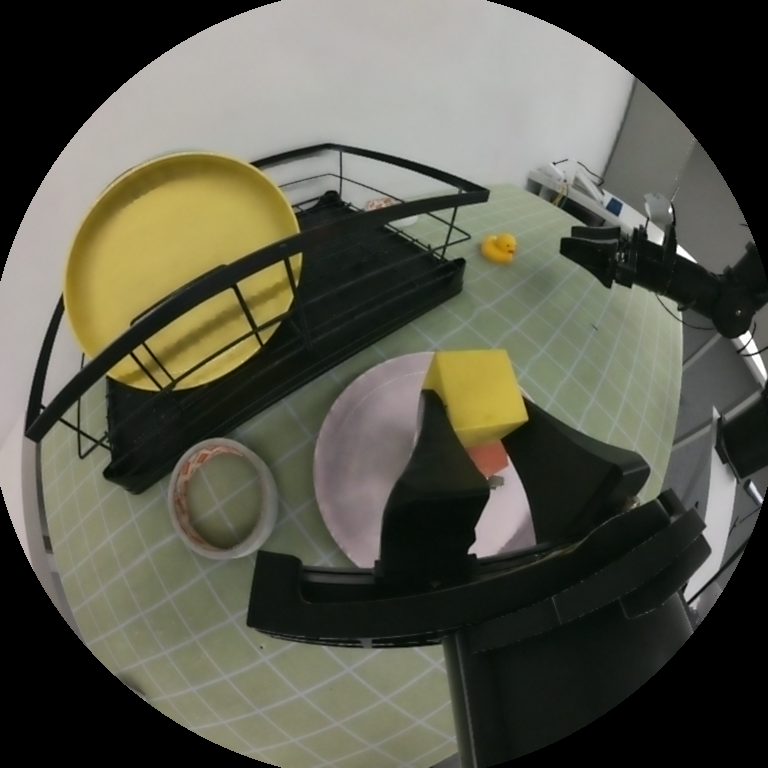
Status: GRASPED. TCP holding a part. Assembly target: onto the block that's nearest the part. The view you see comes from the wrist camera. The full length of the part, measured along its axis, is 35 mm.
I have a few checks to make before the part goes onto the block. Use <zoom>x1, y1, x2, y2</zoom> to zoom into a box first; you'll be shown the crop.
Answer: <zoom>370, 310, 590, 530</zoom>
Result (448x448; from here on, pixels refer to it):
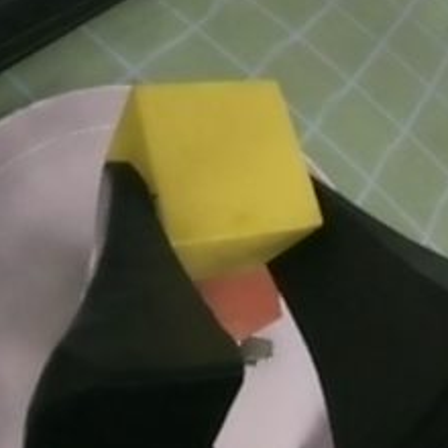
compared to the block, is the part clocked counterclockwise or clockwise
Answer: counterclockwise
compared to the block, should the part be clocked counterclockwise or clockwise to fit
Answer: clockwise
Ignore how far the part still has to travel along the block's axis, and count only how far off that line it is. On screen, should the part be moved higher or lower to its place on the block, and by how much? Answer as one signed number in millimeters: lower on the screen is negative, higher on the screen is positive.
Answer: -8.4 mm
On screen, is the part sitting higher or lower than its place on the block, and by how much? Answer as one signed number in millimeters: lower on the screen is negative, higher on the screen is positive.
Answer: +8.4 mm
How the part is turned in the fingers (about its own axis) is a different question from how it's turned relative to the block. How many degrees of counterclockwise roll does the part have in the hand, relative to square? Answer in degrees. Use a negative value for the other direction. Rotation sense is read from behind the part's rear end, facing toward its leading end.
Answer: 5.8
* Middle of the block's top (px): [215, 259]
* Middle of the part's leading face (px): [179, 215]
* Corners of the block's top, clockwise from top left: [144, 200], [262, 198], [285, 317], [158, 328]
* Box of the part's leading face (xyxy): [102, 149, 255, 290]
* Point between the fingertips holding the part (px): [198, 198]
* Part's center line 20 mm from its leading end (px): [206, 182]
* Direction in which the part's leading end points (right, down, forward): [-0.05, 0.45, 0.89]
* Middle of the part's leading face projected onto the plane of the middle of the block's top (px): [168, 231]
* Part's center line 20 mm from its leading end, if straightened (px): [204, 177]
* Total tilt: 3.3 deg
